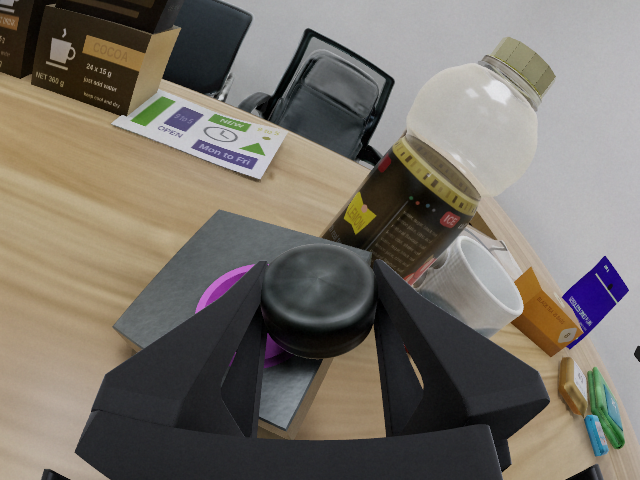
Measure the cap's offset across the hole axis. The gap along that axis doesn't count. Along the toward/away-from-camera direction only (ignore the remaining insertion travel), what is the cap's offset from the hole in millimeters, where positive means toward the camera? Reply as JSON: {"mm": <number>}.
{"mm": 13.5}
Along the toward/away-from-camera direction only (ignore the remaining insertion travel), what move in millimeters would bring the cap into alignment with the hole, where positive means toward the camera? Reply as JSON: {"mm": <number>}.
{"mm": -13.5}
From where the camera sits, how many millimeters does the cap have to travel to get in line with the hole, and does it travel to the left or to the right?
25.1 mm, to the left
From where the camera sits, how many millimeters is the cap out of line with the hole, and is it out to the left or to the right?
25.1 mm, to the right
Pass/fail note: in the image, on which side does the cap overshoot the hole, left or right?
Right
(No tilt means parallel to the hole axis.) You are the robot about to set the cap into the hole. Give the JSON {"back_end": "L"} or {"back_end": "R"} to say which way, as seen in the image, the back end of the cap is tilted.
{"back_end": "R"}
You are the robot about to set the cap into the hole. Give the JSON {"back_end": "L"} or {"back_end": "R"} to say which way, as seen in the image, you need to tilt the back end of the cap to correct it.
{"back_end": "L"}
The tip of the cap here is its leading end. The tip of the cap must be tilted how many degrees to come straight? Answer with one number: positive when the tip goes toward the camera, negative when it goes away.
-4.5°
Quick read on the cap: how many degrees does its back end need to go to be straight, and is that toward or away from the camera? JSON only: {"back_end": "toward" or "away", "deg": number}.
{"back_end": "toward", "deg": 4.5}
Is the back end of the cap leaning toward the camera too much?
No
